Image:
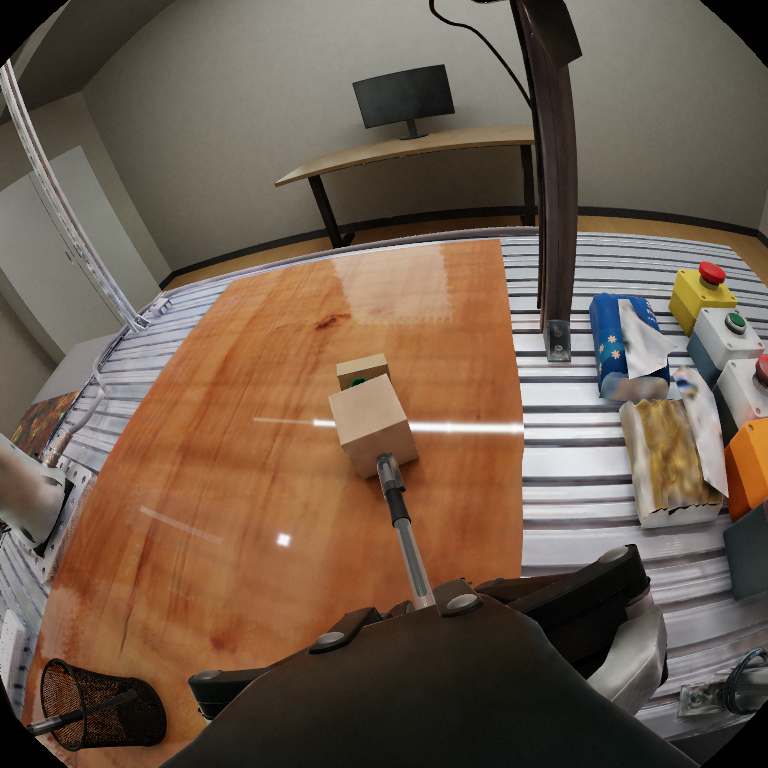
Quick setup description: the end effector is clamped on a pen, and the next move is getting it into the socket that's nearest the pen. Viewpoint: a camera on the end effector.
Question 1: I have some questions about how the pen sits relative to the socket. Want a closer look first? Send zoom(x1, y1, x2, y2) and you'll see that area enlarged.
zoom(300, 330, 480, 510)
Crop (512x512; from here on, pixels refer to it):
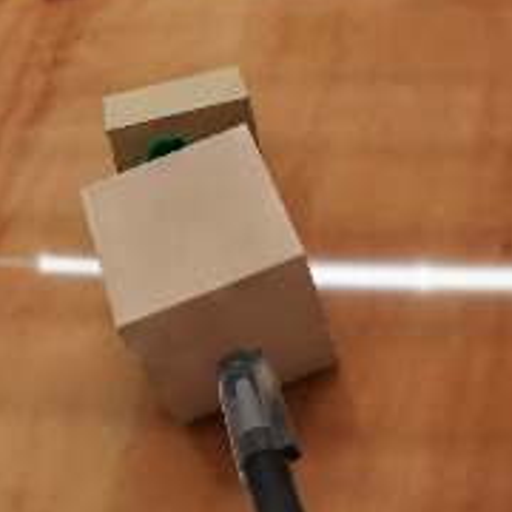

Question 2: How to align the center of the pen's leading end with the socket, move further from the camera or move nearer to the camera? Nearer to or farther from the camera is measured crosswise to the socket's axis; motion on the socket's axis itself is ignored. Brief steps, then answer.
Leading end at x=241, y=363, socket at x=169, y=156
Gap along the axis ≈ 121.6 mm
Pushed straight in, it lands at x=193, y=168
Its miss has a component of 16.9 px further from the camera
Scale that way ≈ 2.45 px/mm
Offset = 16.9 / 2.45 = 6.9 mm
=> nearer

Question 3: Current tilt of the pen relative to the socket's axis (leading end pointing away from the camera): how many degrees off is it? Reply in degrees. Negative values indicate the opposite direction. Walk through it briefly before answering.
Leading end at x=241, y=363
50 mm back along its center line: x=279, y=494
If it were straight, that would be at x=275, y=494
The difference has a component of 1.2 px further from the camera
At about 3.12 px/mm, that's 1.2 / 3.12 = 0.4 mm
Its tail end leans asin(0.4 / 50) = 0° that way
=> 0

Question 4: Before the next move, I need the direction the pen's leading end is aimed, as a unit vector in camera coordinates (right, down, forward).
[-0.16, -0.41, 0.90]

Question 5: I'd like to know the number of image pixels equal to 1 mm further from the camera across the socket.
2.5

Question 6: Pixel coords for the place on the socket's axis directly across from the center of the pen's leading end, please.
x=208, y=349
